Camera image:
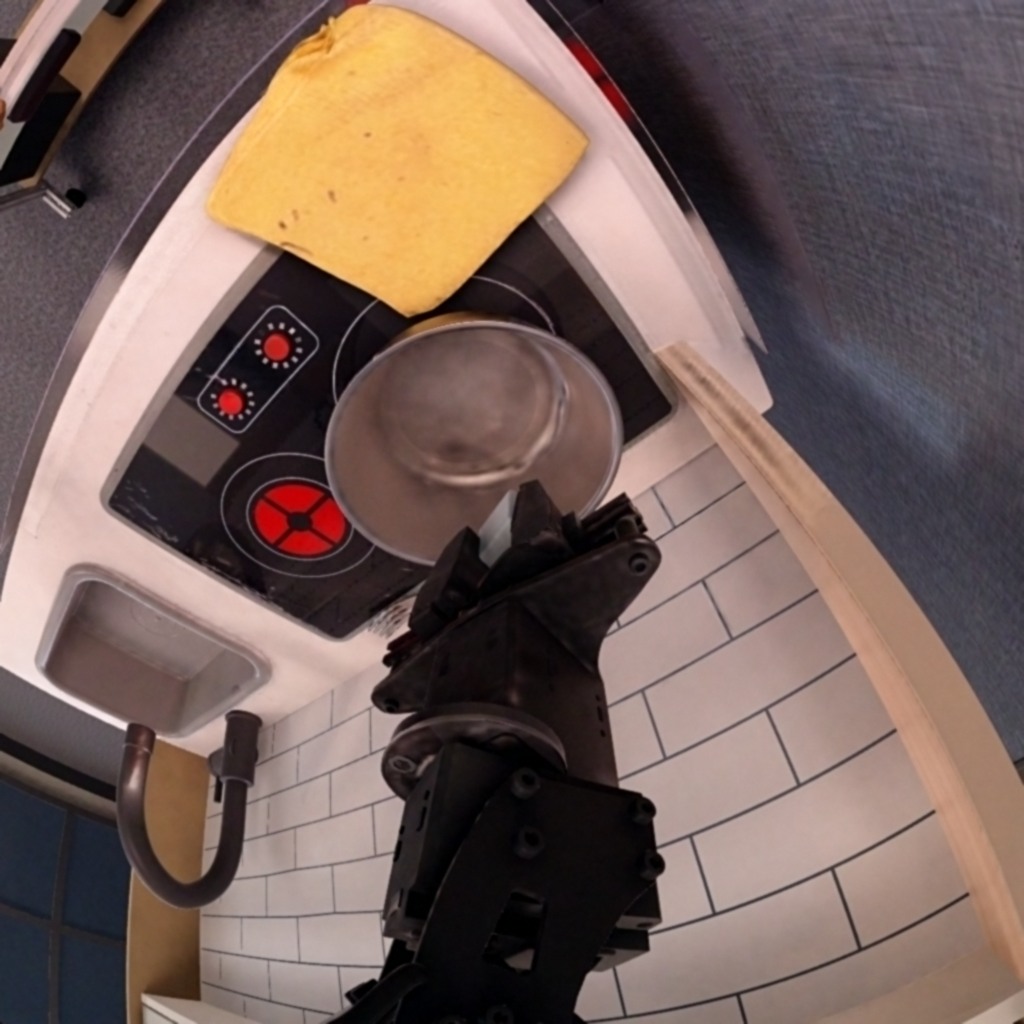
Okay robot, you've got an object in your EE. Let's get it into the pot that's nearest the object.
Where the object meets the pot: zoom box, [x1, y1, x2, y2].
[270, 160, 900, 790]
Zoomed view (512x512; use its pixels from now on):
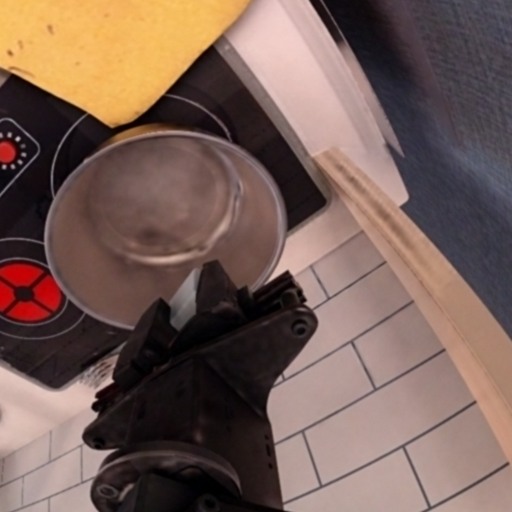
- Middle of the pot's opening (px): [168, 248]
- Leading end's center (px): [202, 295]
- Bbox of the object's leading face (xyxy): [168, 265, 235, 323]
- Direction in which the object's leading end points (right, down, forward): [0.01, -0.48, 0.88]
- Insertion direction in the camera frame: [-0.16, -0.66, 0.74]
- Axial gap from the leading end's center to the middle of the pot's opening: 9.7 mm
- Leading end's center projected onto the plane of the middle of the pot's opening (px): [199, 283]
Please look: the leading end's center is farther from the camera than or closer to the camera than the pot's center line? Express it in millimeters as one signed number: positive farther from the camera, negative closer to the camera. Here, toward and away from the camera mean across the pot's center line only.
+26.3
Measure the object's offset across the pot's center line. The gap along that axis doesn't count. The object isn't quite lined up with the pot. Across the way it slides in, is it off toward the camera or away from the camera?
away
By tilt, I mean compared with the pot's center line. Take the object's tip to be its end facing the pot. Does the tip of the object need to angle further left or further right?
Further left
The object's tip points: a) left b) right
b
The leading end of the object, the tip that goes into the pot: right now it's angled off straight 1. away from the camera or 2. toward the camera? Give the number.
1
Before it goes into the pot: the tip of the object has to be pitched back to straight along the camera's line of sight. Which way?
Toward the lens
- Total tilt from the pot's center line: 16 deg
